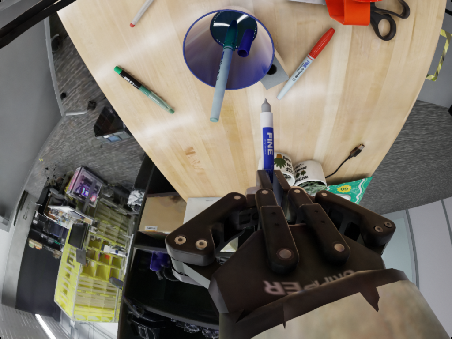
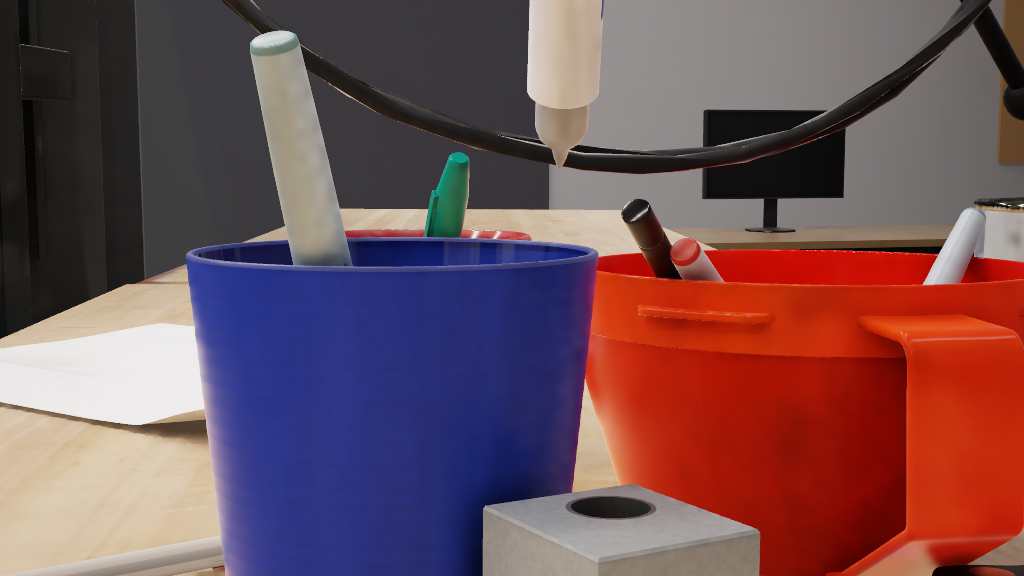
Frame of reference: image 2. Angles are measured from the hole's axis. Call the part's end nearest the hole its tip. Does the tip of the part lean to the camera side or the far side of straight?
It leans to the far side, by 34°.

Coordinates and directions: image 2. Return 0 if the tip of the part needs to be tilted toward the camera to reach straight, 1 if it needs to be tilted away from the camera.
0

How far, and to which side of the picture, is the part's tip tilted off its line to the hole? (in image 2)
2° to the left

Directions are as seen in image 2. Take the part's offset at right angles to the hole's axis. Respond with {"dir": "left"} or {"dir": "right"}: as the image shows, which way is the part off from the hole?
{"dir": "left"}

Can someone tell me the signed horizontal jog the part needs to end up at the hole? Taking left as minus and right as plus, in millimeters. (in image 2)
+9.4 mm
